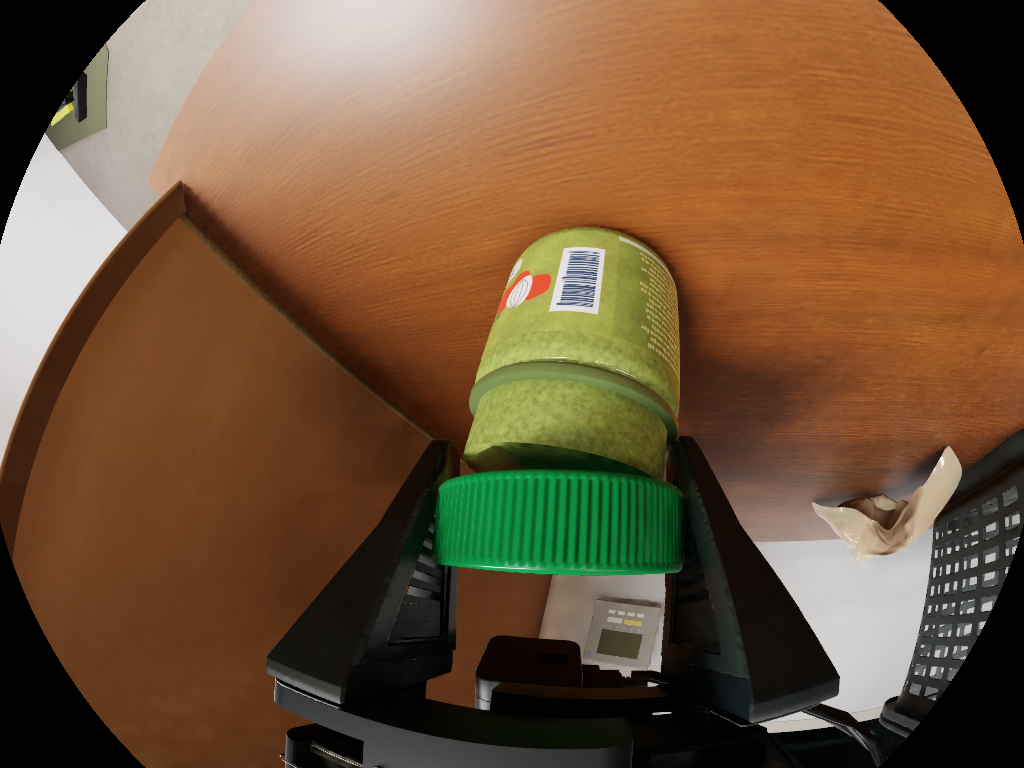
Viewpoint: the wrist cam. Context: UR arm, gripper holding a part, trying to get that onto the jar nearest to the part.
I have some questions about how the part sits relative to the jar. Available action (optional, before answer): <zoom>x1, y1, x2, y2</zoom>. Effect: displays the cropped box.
<zoom>390, 260, 780, 650</zoom>
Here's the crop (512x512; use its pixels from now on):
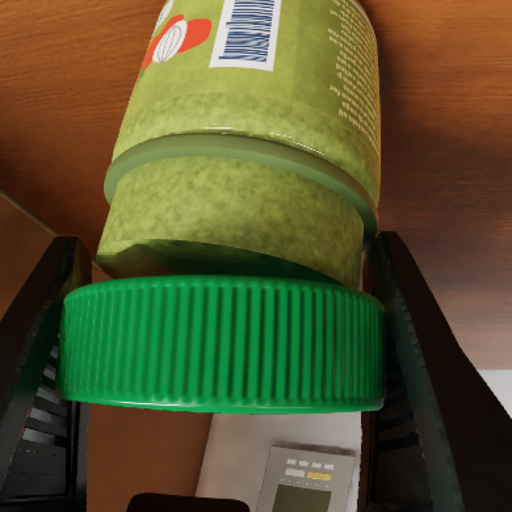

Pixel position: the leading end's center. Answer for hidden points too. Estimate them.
(223, 319)

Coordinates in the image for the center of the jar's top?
(223, 292)

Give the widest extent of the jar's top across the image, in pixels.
268

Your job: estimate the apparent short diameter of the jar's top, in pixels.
73

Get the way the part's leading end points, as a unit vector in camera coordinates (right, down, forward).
[0.08, -0.87, 0.49]

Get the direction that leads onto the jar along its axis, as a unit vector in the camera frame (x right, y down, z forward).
[0.23, -0.85, 0.47]

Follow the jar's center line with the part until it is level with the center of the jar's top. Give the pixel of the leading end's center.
(229, 288)

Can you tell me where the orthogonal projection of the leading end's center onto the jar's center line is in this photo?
(217, 321)

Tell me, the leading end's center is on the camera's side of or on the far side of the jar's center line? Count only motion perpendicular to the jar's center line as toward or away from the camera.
camera's side

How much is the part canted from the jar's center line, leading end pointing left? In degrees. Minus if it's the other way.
9.0

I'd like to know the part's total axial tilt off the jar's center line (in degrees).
9.0
